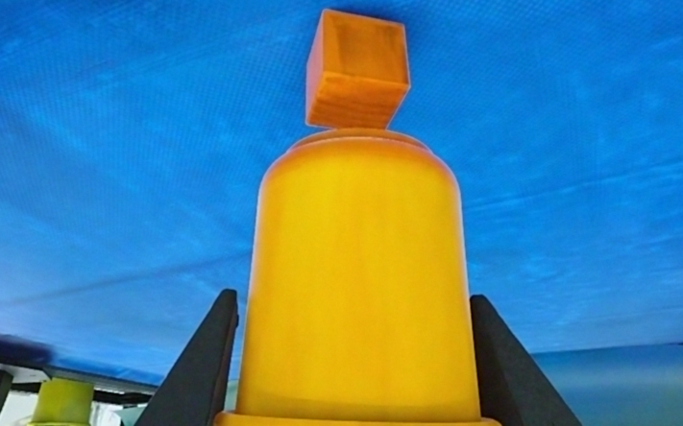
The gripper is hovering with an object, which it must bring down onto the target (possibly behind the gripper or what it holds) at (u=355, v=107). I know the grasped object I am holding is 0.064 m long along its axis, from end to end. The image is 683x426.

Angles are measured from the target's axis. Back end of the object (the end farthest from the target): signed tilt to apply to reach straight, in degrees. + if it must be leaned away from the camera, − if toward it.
-7°
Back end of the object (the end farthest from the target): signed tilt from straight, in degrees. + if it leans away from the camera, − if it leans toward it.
7°
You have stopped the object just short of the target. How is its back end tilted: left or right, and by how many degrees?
Left, 3°
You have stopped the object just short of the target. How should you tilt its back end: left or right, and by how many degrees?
Right, 3°
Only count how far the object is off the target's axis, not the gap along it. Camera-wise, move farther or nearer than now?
Farther
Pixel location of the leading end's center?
[359, 162]
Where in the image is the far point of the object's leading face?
[360, 190]
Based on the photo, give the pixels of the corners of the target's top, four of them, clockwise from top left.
[322, 72], [412, 86], [383, 137], [304, 126]
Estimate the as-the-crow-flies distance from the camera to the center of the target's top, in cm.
15.3 cm
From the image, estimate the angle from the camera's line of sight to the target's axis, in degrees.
52
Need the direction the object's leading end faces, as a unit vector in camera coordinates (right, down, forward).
[0.03, -0.93, 0.36]
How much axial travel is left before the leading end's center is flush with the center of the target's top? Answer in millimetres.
24.8 mm
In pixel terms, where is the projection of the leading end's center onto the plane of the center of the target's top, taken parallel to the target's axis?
[356, 87]
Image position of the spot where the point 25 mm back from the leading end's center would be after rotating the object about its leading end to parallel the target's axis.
[362, 253]
